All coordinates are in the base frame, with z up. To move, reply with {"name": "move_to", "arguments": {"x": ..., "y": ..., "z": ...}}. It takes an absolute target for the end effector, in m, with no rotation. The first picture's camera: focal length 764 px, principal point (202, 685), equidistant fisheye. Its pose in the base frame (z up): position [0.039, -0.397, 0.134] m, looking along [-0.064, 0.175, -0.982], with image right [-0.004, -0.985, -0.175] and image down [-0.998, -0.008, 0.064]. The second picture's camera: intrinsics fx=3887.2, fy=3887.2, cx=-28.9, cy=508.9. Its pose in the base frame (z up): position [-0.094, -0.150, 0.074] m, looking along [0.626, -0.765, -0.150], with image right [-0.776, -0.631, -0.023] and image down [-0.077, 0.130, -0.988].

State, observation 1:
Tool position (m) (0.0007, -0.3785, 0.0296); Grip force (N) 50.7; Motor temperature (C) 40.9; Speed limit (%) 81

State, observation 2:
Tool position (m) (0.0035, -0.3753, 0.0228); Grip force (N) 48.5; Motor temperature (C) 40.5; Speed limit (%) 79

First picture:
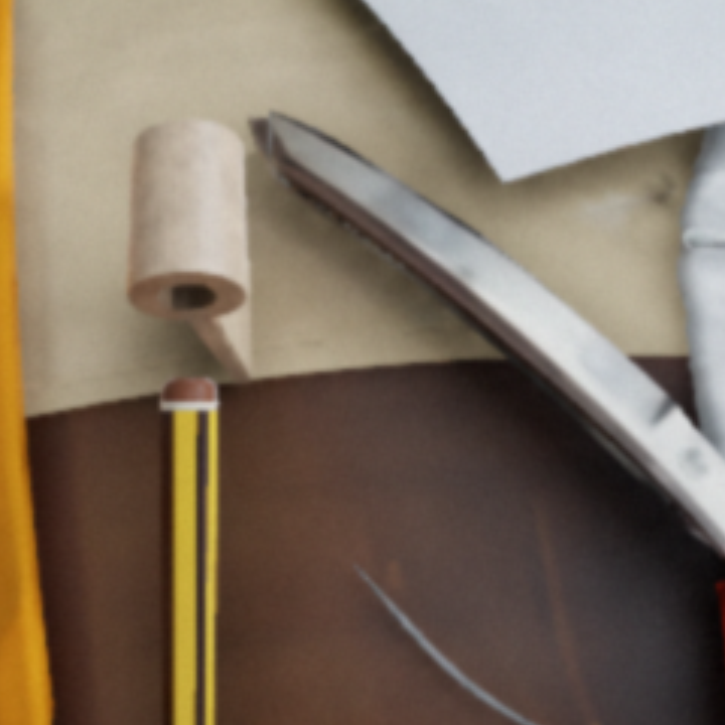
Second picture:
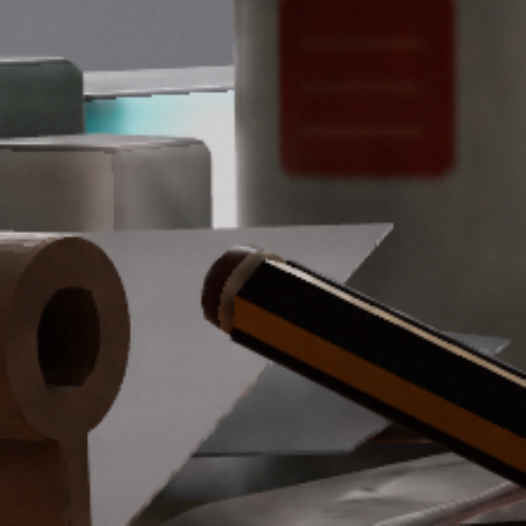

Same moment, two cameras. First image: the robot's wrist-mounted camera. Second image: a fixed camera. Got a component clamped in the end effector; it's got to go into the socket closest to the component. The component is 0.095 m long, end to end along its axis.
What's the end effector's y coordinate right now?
-0.3753 m

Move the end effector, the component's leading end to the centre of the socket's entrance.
{"name": "move_to", "arguments": {"x": 0.0167, "y": -0.3740, "z": 0.0180}}

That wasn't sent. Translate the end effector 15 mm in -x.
{"name": "move_to", "arguments": {"x": -0.0115, "y": -0.3753, "z": 0.0228}}
